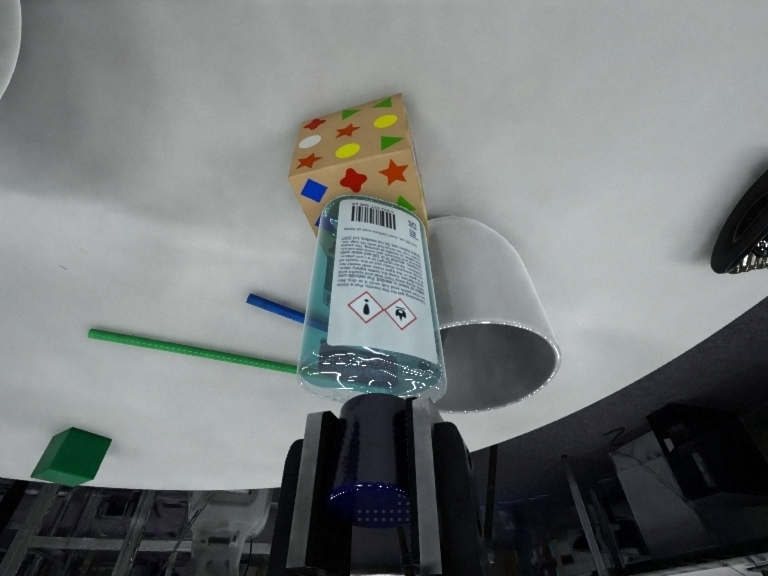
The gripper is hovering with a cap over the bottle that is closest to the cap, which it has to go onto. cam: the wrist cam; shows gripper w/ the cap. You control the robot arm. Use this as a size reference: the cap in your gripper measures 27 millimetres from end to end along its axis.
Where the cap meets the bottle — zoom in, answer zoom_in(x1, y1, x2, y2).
zoom_in(270, 360, 470, 560)
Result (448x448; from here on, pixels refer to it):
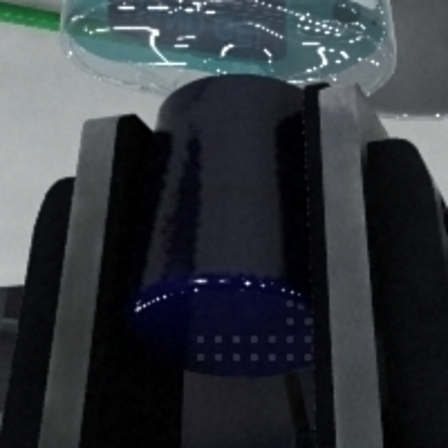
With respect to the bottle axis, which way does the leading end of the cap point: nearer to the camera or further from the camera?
further
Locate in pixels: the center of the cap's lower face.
[244, 126]
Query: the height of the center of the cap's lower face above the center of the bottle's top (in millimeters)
6 mm
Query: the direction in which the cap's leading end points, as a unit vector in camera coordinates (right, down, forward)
[0.05, -0.61, 0.79]
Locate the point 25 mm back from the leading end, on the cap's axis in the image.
[231, 321]
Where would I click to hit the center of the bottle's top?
[232, 86]
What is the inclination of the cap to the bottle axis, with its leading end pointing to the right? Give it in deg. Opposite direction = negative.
4
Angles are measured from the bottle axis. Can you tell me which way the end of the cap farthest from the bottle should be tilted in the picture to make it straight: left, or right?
Right
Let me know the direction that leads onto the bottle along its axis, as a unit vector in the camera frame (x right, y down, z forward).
[-0.02, -0.73, 0.68]
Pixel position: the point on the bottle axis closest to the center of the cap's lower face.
[232, 128]
